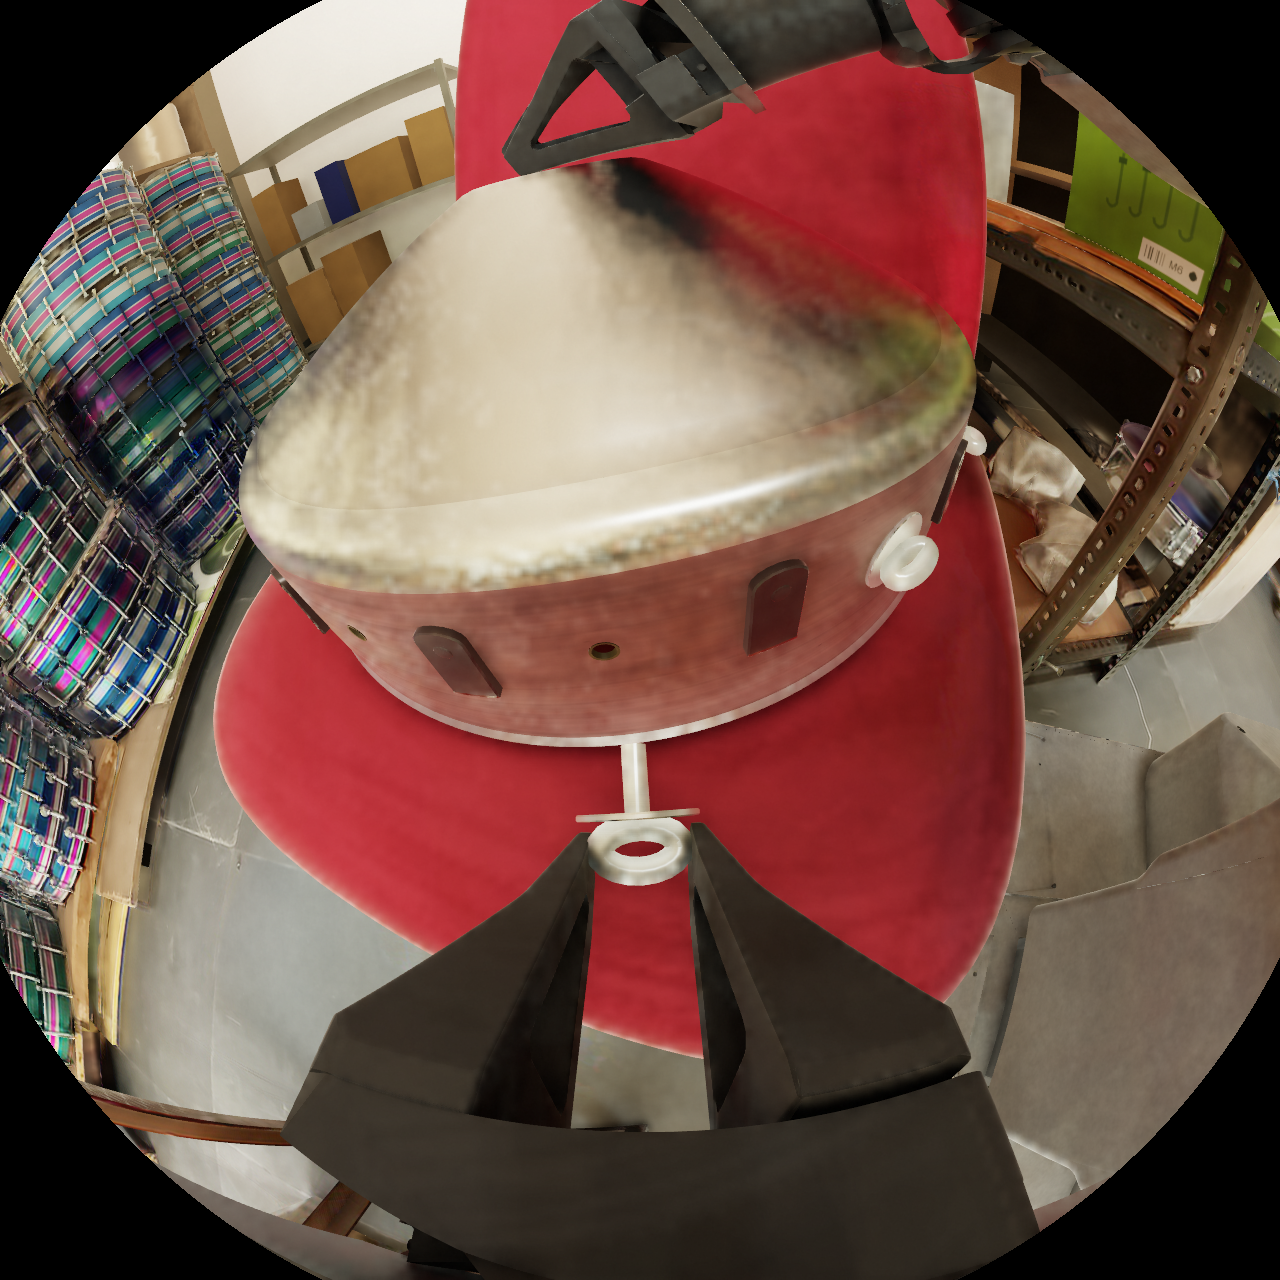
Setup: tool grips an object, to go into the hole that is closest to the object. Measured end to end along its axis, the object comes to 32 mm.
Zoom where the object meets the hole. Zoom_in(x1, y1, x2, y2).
zoom_in(510, 590, 840, 920)
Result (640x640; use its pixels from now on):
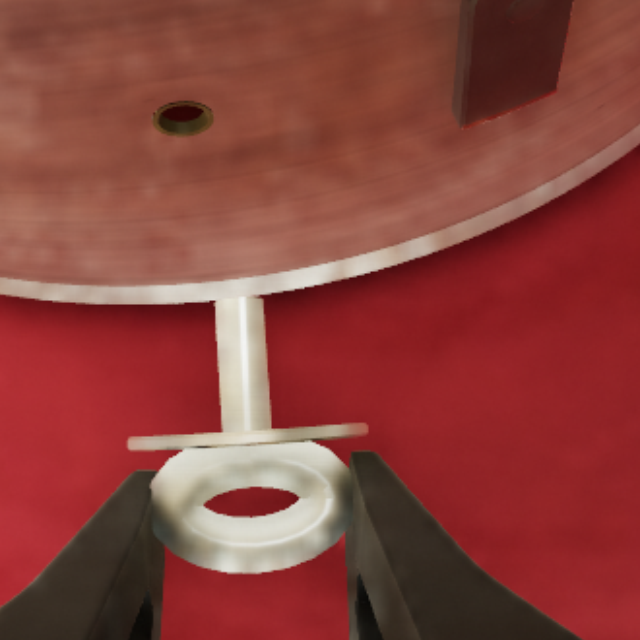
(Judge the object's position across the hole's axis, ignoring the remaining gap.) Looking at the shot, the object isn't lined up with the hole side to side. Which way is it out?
Right
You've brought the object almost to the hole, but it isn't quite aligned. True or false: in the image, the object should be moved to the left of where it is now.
True
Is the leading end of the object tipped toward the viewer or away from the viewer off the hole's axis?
toward
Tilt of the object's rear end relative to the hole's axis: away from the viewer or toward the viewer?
away
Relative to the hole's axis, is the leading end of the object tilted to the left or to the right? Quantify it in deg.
1 degree right
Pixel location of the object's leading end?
(238, 301)
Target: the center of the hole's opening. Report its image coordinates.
(183, 120)
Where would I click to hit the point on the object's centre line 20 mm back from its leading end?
(250, 473)
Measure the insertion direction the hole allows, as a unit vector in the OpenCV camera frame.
[-0.09, -0.82, 0.56]
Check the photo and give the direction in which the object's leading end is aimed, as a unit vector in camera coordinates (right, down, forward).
[-0.06, -0.94, 0.34]
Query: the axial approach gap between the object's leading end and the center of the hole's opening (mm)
25
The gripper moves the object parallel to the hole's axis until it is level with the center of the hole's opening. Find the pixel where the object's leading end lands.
(223, 120)
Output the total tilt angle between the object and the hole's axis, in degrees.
14
